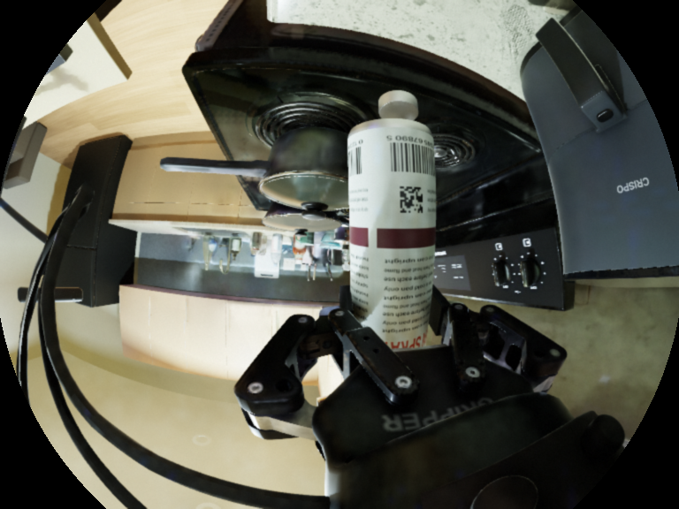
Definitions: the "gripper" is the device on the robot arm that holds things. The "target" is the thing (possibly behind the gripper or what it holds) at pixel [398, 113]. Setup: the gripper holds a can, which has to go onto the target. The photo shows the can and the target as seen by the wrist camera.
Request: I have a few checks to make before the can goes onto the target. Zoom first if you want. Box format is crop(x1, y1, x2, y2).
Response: crop(300, 50, 560, 310)
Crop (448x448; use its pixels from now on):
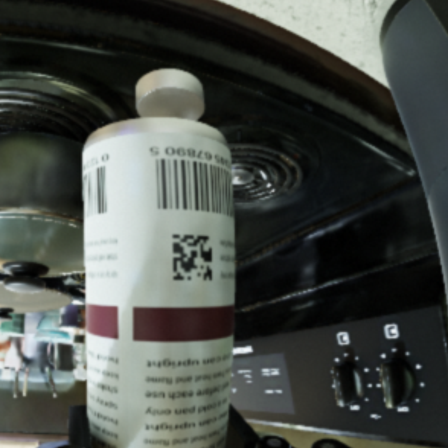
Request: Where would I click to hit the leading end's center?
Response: (155, 140)
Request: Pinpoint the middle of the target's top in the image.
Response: (170, 109)
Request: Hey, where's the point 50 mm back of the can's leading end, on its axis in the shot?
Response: (160, 276)
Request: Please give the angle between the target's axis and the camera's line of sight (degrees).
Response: 51°
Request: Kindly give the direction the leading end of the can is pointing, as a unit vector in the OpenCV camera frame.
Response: [-0.02, -0.98, -0.19]
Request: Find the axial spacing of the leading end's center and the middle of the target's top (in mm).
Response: 15 mm
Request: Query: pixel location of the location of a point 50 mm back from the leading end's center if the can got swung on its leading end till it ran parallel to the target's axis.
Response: (157, 271)
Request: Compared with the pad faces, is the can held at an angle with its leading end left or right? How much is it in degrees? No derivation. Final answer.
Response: 0°
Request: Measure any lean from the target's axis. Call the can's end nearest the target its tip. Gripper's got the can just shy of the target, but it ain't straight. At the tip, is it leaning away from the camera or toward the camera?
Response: Toward
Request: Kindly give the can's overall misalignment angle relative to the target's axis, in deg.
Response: 16°
